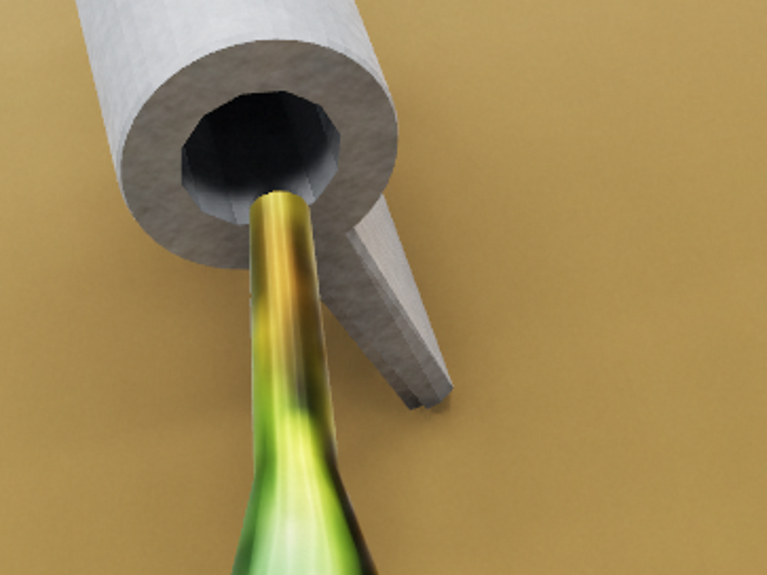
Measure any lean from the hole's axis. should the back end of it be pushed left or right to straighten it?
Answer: right

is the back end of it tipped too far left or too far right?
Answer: left

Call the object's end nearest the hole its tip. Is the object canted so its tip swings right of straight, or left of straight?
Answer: Right

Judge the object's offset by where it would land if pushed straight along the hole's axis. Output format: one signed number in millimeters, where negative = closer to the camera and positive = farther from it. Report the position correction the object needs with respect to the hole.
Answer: 1.6

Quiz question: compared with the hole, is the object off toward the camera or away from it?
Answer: Toward it

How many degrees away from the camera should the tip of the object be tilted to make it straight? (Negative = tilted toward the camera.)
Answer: 7°
